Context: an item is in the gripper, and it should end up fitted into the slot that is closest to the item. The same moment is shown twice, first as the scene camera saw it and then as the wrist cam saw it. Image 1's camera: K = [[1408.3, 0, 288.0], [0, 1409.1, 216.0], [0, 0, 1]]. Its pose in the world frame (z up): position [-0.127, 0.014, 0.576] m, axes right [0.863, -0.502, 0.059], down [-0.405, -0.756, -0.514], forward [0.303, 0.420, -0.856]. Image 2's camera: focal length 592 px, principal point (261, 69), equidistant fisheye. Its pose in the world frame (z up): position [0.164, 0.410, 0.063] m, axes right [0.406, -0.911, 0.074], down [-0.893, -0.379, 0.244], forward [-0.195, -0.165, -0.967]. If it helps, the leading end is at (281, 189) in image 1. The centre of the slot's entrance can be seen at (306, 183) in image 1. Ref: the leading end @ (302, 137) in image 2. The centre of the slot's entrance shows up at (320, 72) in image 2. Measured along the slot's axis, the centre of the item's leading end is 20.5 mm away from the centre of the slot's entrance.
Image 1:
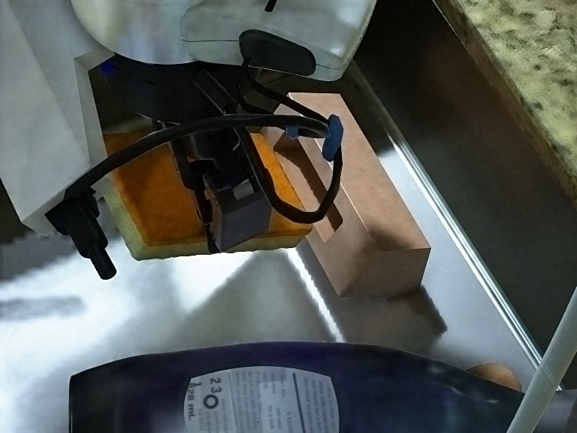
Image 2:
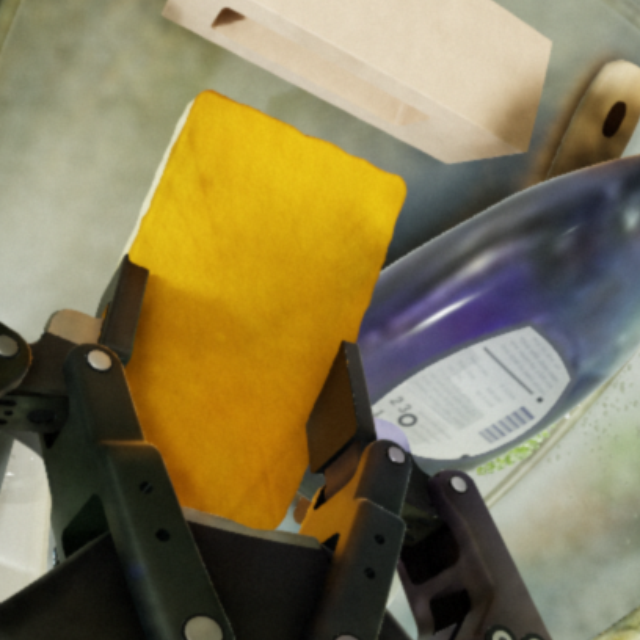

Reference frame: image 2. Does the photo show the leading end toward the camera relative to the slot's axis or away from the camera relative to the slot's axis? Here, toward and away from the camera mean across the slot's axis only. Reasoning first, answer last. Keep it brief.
Image 2: leading end at (302, 137), slot at (320, 72)
Image 1: leading end at (281, 189), slot at (306, 183)
Let g be the gap along the axis, d the offset away from image 2's camera, and s the offset to the right in image 2
s ≈ 2.5 mm
In image 2 it looks 19.9 mm out along the axis: 0.93 g + 0.36 d = 19.9
In image 1 it looks 3.1 mm across the axis (down is positive): 0.82 d + 0.57 s = 3.1
Solving: g = 20.6 mm, d = 2.0 mm
Final answer: Away

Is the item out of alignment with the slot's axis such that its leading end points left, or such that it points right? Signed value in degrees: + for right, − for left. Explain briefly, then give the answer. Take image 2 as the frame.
Leading end at (302, 137)
50 mm back along its center line: (241, 297)
If it were straight, that would be at (236, 295)
The difference has a component of 5.6 px right
At about 3.57 px/mm, that's 5.6 / 3.57 = 1.6 mm
Its rear end leans asin(1.6 / 50) = 2° that way, so its leading end points left
Final answer: -2

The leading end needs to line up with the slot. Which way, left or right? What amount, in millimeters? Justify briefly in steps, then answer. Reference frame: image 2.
Leading end at (302, 137), slot at (320, 72)
Gap along the axis ≈ 20.5 mm
Pushed straight in, it lands at (327, 77)
Its miss has a component of 8.0 px right
Scale that way ≈ 3.28 px/mm
Offset = 8.0 / 3.28 = 2.4 mm
Final answer: Left, 2.4 mm

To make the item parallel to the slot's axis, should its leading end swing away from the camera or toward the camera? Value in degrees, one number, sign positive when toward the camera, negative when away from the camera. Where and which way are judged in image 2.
1

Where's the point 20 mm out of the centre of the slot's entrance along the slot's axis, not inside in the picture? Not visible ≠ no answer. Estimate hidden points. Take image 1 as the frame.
(280, 184)

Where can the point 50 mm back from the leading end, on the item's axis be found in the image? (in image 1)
(213, 192)

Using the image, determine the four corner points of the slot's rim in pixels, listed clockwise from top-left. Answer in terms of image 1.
(289, 124), (344, 220), (324, 244), (271, 148)

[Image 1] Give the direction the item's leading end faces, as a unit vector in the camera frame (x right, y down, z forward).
[0.73, -0.04, 0.68]

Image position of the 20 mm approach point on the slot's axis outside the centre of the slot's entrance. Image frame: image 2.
(296, 131)

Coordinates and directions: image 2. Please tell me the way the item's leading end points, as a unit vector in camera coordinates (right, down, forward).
[0.35, -0.87, 0.34]

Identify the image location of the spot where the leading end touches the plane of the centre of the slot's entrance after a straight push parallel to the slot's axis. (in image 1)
(308, 188)
